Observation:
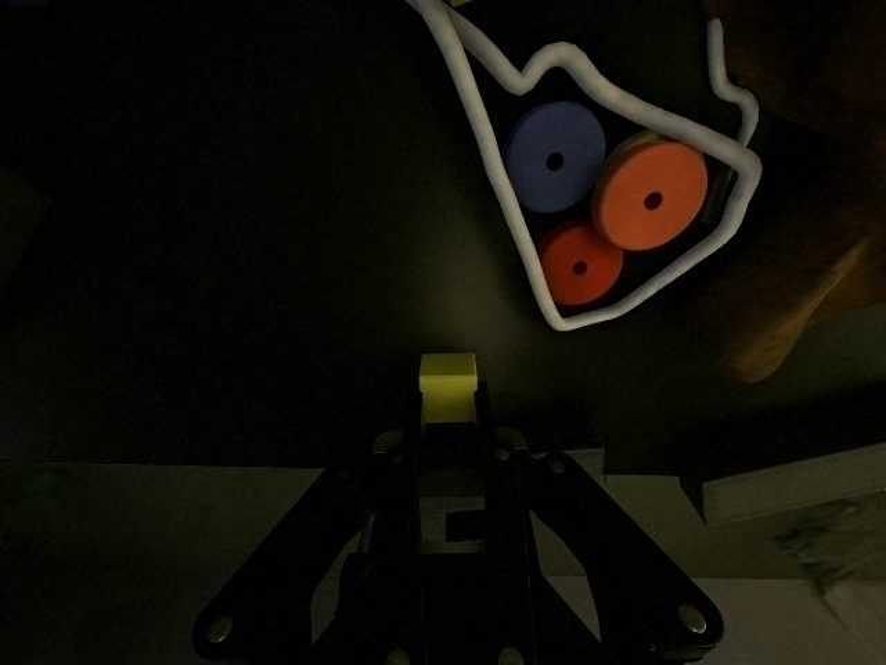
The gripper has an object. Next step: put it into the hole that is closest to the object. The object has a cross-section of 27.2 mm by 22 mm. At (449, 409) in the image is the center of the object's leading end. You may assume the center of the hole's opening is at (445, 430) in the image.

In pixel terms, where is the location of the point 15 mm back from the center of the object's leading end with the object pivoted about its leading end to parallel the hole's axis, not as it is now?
(448, 387)
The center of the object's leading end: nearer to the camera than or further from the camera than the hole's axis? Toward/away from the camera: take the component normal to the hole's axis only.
further
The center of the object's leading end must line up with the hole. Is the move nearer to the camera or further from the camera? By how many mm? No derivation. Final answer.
8.0 mm nearer
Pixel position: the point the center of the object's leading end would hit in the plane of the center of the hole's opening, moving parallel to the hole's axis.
(450, 418)
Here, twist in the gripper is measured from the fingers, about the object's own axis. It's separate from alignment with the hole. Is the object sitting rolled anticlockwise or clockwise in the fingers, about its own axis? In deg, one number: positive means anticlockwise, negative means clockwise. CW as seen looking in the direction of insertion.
-1.0
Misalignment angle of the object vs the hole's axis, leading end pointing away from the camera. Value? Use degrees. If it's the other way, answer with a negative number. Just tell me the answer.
-5.7
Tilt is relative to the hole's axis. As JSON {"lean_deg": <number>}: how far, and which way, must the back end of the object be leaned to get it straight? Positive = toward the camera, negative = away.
{"lean_deg": 5.7}
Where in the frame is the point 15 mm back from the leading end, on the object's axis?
(448, 385)
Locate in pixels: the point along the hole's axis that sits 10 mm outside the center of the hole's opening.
(444, 416)
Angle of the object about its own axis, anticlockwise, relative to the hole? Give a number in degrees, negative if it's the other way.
0.0
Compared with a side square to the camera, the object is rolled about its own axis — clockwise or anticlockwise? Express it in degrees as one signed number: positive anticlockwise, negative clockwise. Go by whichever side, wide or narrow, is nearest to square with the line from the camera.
-1.7
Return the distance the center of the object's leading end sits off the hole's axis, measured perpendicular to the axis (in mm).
8.4
